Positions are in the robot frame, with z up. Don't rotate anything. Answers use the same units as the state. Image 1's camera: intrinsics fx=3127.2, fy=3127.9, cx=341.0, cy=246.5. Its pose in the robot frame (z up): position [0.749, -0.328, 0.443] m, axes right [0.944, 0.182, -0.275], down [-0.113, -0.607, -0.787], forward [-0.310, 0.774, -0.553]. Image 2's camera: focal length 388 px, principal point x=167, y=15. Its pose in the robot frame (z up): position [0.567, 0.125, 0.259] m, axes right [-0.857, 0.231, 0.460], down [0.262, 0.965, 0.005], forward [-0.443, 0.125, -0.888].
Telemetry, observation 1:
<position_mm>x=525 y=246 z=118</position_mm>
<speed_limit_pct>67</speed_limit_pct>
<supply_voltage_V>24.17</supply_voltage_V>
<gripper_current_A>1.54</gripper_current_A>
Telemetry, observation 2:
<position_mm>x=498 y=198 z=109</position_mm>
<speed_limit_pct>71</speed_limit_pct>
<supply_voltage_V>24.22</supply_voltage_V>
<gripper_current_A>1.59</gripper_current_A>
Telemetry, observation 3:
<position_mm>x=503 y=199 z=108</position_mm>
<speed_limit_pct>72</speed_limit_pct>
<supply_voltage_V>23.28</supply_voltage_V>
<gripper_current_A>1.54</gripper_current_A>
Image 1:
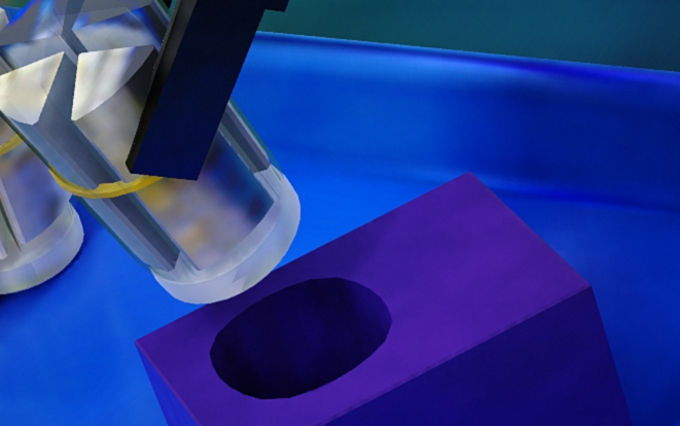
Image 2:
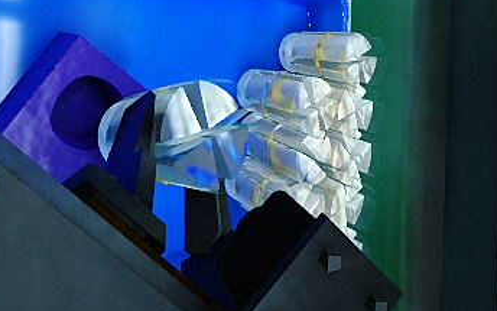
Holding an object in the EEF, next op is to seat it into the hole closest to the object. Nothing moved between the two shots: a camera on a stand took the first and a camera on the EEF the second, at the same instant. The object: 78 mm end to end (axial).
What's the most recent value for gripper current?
1.54 A

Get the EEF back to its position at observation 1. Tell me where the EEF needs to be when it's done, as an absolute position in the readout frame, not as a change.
x=525 y=246 z=118
